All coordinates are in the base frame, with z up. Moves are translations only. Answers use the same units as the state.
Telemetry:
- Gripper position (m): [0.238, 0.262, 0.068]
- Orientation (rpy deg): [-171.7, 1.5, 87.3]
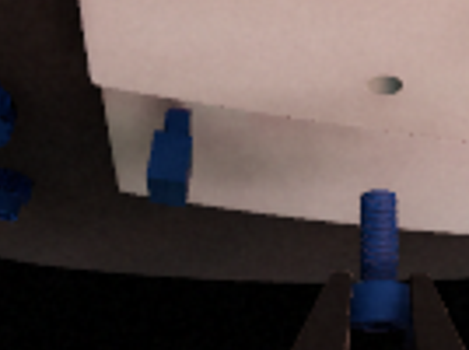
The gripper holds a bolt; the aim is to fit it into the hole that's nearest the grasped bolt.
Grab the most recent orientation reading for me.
[-171.7, 1.5, 87.3]
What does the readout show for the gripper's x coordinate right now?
0.238
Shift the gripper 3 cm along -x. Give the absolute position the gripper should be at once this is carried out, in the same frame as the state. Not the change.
[0.208, 0.262, 0.068]
